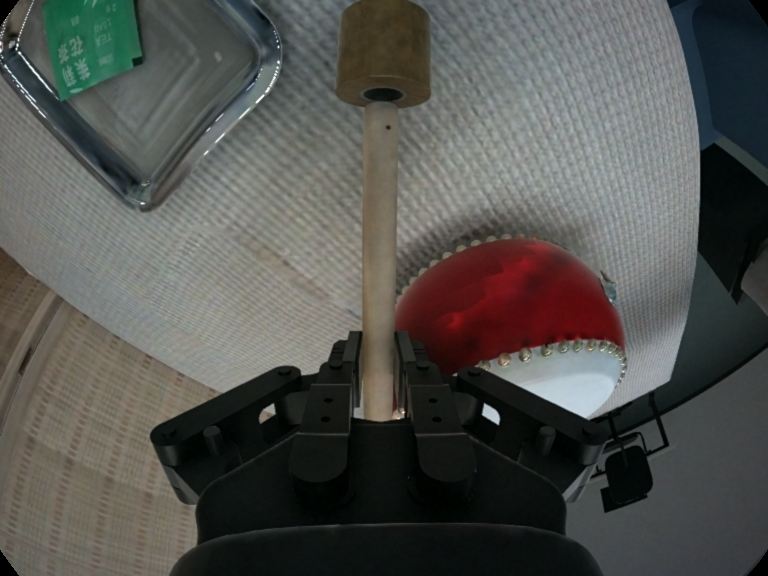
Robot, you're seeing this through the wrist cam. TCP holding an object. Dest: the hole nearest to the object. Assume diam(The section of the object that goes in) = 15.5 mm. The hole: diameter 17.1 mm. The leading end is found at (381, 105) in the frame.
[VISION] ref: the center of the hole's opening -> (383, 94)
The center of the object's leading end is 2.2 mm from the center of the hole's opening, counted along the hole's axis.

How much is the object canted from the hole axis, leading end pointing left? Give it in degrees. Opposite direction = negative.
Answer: 1

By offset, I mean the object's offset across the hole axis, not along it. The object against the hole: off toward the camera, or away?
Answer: away

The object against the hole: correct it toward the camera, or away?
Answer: toward the camera
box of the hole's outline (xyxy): [363, 87, 402, 101]
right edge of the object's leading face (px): (397, 105)
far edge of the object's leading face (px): (381, 110)
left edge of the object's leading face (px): (364, 105)
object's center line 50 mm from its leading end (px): (379, 211)
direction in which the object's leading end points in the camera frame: [0.01, -0.97, -0.23]
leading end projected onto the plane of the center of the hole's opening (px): (381, 101)
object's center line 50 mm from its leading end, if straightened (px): (378, 211)
